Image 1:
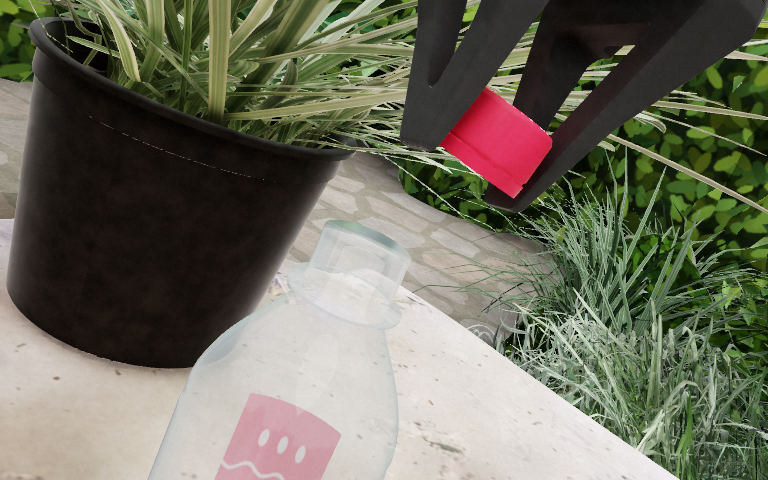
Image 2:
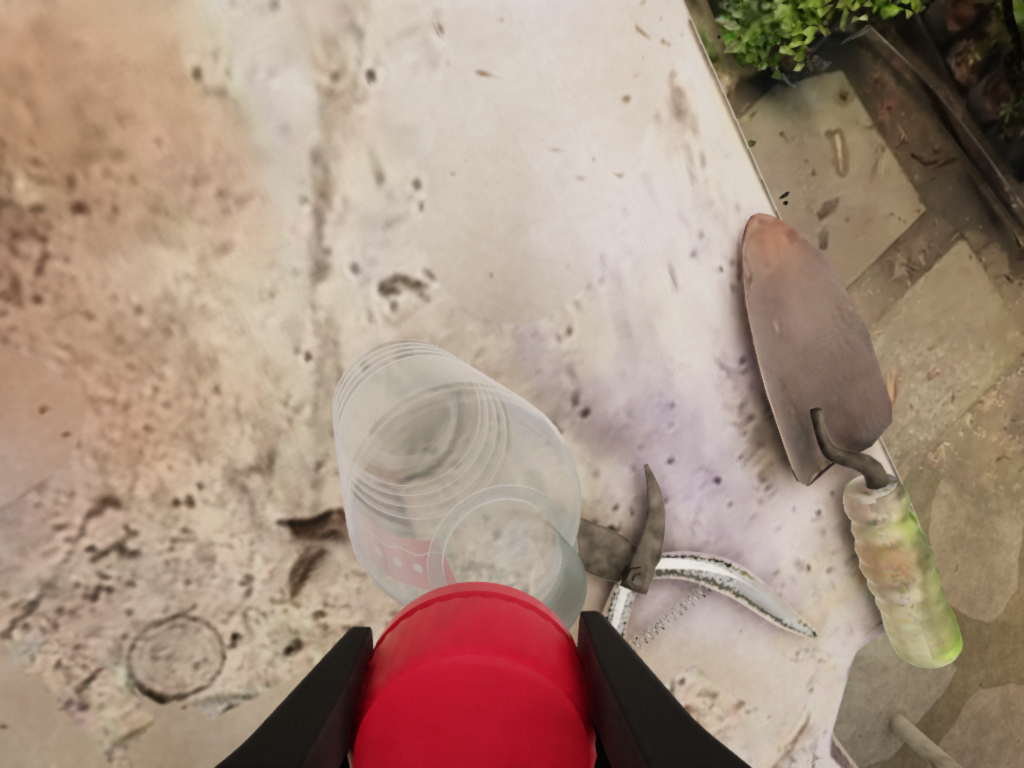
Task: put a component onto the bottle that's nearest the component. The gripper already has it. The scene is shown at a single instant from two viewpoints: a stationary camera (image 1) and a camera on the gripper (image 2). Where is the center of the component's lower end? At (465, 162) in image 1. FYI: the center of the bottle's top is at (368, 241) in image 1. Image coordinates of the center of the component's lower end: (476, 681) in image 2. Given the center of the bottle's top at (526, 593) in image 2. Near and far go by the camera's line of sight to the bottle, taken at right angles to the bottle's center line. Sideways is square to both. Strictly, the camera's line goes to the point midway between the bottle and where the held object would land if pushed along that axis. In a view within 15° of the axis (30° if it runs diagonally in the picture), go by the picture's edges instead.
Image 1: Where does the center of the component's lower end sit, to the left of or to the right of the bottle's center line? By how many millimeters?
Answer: 14.6 mm right
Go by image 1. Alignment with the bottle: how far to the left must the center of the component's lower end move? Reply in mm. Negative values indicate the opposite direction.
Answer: 14.6
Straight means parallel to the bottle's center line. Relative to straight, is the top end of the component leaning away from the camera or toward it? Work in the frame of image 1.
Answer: It leans 8 degrees away from the camera.
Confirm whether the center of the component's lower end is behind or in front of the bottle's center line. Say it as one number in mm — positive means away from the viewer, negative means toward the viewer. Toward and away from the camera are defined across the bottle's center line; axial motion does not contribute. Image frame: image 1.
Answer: 6.8
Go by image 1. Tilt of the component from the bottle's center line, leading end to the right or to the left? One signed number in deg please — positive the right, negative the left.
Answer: -12
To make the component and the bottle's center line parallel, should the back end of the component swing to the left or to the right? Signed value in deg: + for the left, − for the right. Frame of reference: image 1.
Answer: 12
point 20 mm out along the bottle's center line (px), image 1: (398, 173)
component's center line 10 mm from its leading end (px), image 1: (488, 131)
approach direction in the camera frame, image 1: [-0.39, 0.87, 0.29]
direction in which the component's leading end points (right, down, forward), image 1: [-0.58, 0.80, 0.16]
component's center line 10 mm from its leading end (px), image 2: (474, 724)
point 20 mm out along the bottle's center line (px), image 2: (560, 644)
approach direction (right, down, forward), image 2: [-0.26, -0.15, 0.95]
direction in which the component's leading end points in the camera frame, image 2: [-0.02, -0.17, 0.98]
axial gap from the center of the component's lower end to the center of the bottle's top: 28.7 mm
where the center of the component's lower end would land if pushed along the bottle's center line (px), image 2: (442, 597)
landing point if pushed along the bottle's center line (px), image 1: (420, 257)
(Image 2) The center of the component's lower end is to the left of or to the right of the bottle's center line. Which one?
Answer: left
